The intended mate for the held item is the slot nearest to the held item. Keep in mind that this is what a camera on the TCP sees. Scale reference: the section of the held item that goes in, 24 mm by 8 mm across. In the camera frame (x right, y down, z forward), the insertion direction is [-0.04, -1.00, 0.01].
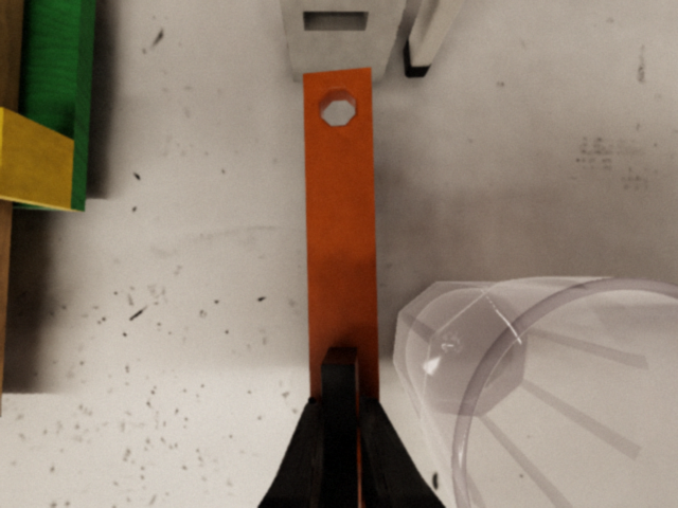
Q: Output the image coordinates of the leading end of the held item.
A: x=337, y=76
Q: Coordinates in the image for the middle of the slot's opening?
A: x=335, y=21
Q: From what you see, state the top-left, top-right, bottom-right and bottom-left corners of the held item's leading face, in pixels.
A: x=302, y=73, x=371, y=66, x=371, y=80, x=307, y=86
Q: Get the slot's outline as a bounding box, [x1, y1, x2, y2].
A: [302, 11, 368, 30]
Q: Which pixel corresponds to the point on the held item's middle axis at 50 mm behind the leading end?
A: x=341, y=214
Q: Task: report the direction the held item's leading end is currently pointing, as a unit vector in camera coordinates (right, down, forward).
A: [-0.02, -1.00, 0.01]
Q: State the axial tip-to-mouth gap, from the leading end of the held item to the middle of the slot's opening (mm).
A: 28.2 mm
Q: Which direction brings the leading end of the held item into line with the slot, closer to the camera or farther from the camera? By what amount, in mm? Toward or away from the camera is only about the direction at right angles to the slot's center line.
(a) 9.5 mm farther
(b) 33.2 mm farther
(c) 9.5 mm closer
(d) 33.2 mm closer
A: a
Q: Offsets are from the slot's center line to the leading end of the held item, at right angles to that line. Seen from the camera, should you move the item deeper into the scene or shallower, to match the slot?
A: Deeper
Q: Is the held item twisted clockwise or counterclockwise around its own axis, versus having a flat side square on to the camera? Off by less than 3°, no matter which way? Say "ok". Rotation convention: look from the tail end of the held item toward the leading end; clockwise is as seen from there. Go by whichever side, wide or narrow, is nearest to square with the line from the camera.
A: counterclockwise
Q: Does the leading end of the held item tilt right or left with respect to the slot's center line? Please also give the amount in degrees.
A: right, 0.9°
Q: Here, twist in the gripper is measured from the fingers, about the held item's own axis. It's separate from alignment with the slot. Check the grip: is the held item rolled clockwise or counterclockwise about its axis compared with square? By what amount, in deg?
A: counterclockwise, 8.2°
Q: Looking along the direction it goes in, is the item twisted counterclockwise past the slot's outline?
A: Yes.
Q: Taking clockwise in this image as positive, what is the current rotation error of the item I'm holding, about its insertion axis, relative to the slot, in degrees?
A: -9.3°
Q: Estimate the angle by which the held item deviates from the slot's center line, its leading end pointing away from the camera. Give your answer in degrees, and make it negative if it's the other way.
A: 0.3
